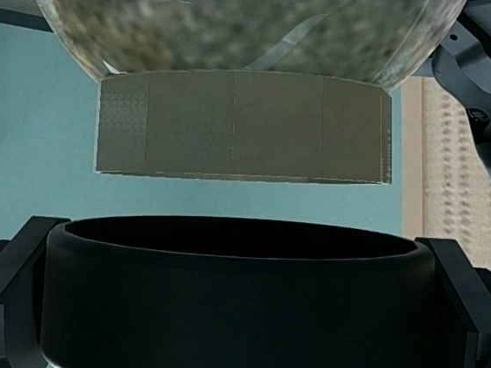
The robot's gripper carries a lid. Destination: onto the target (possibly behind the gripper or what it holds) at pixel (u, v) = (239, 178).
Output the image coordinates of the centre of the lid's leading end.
(238, 233)
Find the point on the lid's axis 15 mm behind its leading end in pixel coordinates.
(235, 321)
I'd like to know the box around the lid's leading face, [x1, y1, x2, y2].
[49, 214, 434, 261]
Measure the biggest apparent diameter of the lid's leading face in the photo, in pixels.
385
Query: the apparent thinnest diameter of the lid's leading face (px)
42
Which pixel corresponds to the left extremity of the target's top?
(92, 172)
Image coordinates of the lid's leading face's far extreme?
(239, 216)
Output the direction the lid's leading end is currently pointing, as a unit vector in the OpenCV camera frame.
[0.05, -0.99, 0.11]
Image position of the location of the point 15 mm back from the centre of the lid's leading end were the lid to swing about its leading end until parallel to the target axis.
(235, 322)
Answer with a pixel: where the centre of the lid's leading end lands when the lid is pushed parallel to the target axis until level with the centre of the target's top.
(240, 176)
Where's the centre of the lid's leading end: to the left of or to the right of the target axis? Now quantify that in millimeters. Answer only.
0 mm
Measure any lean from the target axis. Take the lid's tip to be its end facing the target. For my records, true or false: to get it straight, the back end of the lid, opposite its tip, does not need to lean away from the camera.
True
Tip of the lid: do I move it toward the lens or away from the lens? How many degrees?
Away from the lens, 4°
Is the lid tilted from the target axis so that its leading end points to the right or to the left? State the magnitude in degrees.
0°
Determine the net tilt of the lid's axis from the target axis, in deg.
4
